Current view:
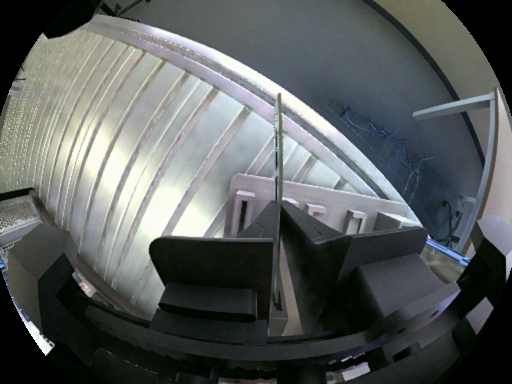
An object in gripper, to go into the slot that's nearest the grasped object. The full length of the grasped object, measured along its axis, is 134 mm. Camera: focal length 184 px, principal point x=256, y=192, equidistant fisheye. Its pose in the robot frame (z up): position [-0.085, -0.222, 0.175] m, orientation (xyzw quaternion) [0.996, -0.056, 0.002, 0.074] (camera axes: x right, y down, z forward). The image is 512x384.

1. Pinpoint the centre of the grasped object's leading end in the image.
x=275, y=289

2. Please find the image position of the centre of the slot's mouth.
x=276, y=296

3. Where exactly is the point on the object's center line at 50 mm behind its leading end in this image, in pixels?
x=277, y=233

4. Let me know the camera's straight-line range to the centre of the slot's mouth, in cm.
15.6 cm

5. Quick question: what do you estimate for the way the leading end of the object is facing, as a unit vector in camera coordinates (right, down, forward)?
[0.02, 0.98, 0.22]

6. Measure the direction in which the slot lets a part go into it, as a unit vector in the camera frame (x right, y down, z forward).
[-0.16, 0.98, 0.14]

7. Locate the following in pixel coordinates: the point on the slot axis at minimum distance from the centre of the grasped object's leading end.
x=278, y=289

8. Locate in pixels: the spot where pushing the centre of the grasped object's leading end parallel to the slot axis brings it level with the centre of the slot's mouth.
x=273, y=296

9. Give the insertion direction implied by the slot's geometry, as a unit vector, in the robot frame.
[-0.27, -0.96, 0.00]

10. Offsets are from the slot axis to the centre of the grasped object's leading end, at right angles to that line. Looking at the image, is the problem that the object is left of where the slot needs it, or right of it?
It's left of it.

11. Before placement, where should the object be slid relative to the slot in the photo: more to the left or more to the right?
It should be slid more to the right.

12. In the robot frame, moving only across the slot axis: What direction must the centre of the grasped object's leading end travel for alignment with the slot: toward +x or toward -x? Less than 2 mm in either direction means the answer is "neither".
+x

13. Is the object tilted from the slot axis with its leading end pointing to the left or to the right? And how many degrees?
Right, 9°

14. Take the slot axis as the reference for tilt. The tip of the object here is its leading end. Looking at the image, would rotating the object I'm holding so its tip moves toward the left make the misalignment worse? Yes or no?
No

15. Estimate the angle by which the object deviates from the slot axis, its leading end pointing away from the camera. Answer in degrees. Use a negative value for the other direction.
7

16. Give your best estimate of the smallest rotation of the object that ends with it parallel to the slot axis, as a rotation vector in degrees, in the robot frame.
[-4, 1, -10]
